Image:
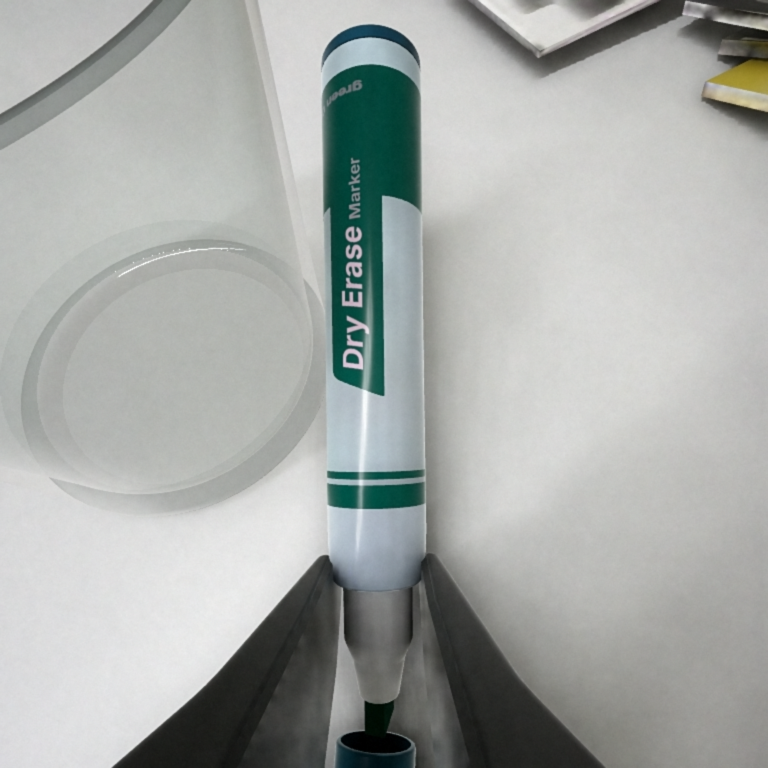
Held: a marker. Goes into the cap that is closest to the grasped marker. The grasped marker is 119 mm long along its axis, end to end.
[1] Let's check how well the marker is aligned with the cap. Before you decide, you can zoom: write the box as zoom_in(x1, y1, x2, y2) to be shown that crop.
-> zoom_in(220, 458, 530, 768)
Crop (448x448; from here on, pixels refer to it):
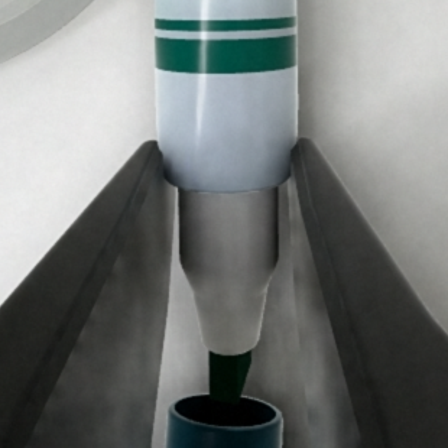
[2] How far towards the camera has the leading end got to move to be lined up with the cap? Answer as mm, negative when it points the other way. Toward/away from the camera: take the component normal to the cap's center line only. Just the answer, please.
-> -9.2
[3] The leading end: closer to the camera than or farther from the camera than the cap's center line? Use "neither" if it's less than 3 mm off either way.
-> closer
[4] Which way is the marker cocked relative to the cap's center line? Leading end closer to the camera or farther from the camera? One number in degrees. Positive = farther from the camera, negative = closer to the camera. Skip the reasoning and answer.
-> 15.8
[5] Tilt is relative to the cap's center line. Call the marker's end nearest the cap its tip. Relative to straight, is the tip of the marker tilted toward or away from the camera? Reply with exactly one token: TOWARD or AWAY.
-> AWAY
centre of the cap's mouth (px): (225, 409)
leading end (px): (228, 393)
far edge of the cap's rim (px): (226, 394)
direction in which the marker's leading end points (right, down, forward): [0.02, 0.99, -0.13]
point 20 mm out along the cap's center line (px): (235, 226)
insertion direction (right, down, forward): [-0.06, 0.92, -0.40]
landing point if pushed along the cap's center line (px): (226, 436)
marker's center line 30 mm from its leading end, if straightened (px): (243, 112)
